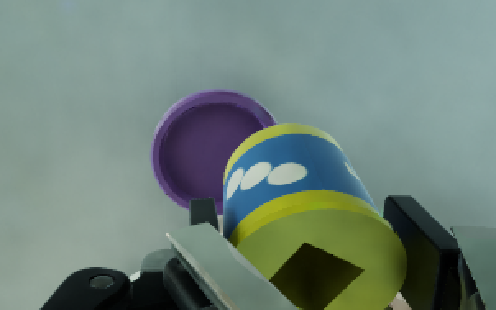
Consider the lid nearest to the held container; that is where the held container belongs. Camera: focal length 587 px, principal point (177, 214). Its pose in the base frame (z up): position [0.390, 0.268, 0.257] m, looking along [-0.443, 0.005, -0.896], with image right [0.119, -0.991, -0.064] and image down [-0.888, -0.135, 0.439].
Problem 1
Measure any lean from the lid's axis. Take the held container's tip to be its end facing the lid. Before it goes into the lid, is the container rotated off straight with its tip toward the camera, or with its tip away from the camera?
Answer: It's rotated with its tip toward the camera.

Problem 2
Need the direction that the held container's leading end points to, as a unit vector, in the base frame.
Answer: [0.20, 0.10, -0.97]

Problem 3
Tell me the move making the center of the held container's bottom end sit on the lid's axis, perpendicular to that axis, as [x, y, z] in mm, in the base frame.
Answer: [-11.6, 20.0, 0.0]

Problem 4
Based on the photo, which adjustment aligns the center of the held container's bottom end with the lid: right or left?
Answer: left

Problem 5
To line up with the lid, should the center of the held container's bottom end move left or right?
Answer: left

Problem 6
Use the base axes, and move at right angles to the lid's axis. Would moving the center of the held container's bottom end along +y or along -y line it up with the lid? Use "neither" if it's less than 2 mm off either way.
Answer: +y

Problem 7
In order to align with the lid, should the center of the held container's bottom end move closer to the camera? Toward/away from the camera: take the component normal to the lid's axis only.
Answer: no

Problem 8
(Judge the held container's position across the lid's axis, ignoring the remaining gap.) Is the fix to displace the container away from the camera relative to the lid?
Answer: Yes

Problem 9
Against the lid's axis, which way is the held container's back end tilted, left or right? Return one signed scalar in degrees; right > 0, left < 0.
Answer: +2

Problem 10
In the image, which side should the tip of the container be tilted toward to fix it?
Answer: Right

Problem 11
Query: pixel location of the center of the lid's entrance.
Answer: (216, 157)

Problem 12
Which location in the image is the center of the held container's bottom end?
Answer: (283, 173)

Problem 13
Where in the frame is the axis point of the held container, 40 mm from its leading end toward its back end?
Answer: (306, 258)

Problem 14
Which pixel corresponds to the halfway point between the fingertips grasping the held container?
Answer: (295, 224)

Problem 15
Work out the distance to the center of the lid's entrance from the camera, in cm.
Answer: 22.7 cm

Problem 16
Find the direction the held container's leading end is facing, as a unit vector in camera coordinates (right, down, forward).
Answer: [-0.01, -0.62, 0.78]

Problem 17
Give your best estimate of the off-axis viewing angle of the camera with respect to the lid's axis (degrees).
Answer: 20°

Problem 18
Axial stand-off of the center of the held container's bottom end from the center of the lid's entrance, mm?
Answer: 38 mm

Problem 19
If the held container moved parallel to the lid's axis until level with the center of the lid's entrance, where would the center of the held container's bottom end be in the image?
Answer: (273, 135)

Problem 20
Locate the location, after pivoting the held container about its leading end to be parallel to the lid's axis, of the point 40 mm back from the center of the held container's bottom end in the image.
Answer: (298, 231)

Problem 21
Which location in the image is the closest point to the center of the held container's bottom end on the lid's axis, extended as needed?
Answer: (215, 197)

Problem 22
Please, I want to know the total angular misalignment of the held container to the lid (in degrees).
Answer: 13°
